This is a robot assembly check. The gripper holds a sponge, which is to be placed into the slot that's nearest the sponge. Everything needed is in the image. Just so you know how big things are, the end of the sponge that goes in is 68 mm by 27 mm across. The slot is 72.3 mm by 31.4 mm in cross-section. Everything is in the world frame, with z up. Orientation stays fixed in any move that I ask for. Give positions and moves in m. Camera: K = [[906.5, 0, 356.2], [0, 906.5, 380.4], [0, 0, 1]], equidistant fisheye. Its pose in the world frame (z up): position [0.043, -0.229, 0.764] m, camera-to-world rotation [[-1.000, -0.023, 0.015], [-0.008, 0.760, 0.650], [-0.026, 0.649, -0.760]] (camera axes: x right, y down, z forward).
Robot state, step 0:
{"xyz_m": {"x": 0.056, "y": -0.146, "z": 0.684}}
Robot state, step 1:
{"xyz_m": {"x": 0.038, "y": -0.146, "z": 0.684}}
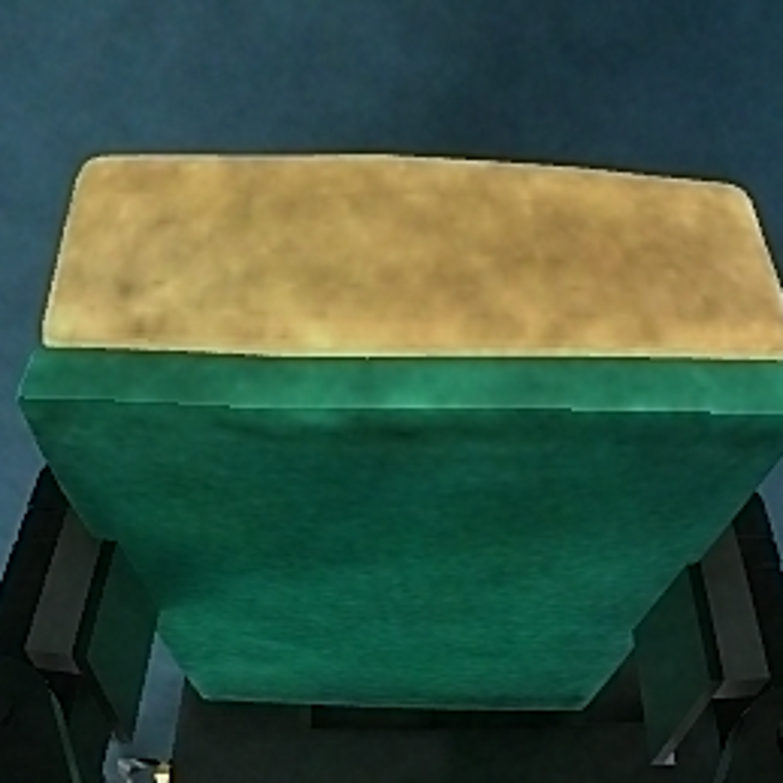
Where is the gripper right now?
{"x": 0.038, "y": -0.146, "z": 0.684}
